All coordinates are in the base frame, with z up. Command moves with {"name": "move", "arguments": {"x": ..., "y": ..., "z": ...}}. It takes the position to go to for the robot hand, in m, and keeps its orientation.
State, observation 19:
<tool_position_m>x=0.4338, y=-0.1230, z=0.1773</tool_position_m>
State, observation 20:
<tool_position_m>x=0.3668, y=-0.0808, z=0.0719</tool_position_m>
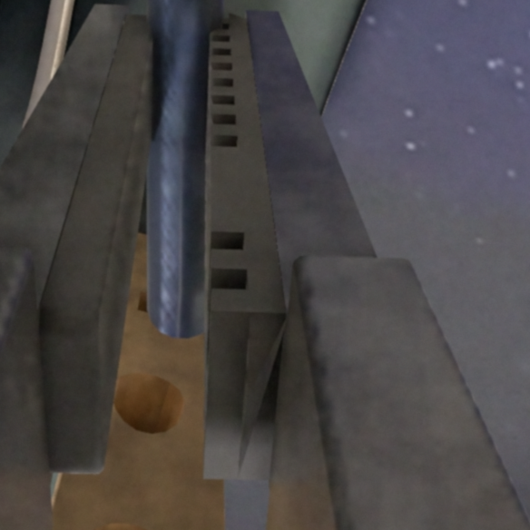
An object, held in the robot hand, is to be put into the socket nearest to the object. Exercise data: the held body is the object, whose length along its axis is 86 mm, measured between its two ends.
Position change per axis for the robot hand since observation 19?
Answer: x=-0.0670, y=0.0422, z=-0.1054
